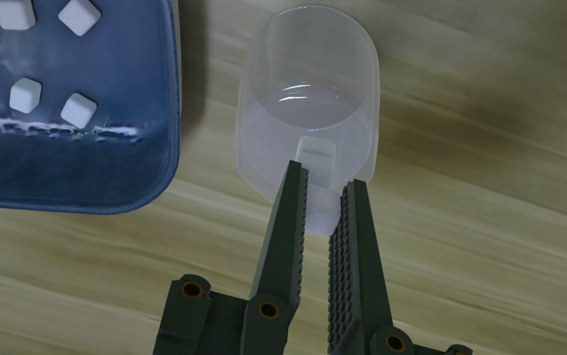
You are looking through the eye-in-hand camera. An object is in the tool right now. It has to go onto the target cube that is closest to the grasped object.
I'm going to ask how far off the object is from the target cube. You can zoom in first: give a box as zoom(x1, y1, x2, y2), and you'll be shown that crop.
zoom(260, 130, 370, 240)
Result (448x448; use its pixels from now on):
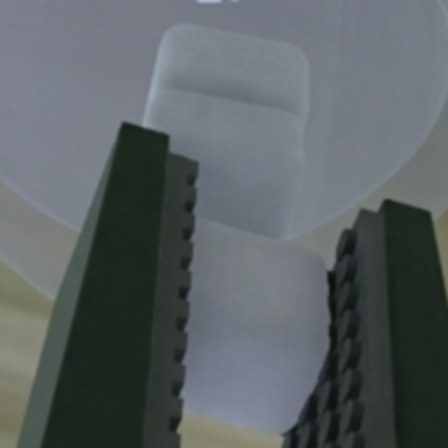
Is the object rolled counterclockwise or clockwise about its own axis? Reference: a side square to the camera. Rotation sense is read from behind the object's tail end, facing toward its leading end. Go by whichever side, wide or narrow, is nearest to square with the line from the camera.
clockwise
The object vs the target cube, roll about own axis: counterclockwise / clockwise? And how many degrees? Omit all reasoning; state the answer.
clockwise, 5.1°
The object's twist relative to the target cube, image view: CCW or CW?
CW
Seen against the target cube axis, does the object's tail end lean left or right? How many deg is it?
left, 0.5°
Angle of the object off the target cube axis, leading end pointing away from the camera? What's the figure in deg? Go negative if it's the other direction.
-0.5
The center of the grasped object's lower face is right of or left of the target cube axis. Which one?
right
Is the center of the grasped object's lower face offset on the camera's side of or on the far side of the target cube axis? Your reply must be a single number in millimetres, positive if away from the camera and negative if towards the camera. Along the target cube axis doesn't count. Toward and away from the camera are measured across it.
0
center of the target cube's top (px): (211, 225)
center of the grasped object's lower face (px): (234, 271)
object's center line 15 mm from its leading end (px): (230, 371)
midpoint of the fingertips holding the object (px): (237, 281)
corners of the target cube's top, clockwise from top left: (153, 149), (303, 179), (266, 298), (122, 270)
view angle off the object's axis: 37.0°
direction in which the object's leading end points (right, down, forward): [0.07, -0.57, 0.82]
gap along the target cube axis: 8 mm
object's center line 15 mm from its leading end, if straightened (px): (231, 369)
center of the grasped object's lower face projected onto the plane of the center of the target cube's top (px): (235, 227)
